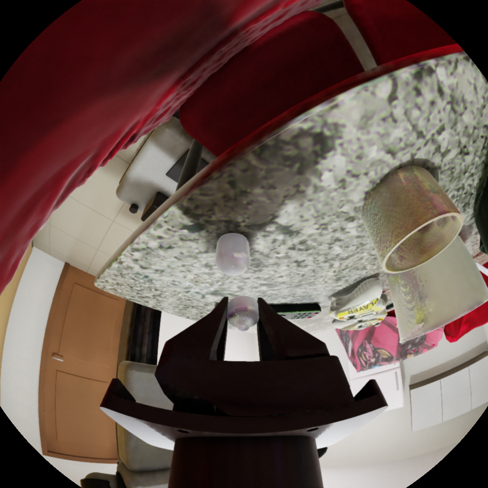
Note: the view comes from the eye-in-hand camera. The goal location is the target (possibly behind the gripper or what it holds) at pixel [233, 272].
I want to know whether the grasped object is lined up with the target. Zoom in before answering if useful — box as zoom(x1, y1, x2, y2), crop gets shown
zoom(170, 240, 300, 370)
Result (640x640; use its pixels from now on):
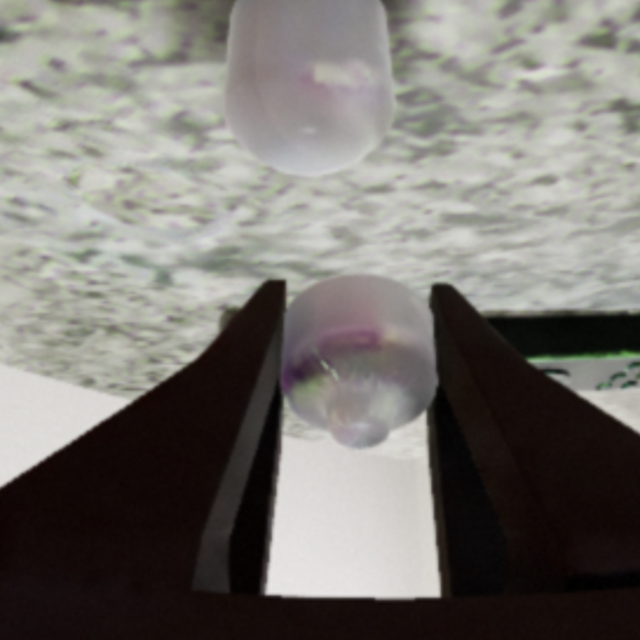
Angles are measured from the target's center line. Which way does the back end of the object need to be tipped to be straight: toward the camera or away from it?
The back end needs to be tipped away from the camera.
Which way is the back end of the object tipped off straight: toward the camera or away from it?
The back end is tipped toward the camera.
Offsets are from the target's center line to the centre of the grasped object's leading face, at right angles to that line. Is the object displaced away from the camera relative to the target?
No
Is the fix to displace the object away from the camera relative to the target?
Yes
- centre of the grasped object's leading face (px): [357, 326]
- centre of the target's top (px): [309, 157]
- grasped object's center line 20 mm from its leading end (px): [360, 429]
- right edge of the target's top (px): [361, 156]
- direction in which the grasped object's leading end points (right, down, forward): [-0.02, -0.46, 0.89]
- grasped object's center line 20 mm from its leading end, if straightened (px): [362, 457]
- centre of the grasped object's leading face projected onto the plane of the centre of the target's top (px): [351, 142]
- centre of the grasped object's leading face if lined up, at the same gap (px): [311, 337]
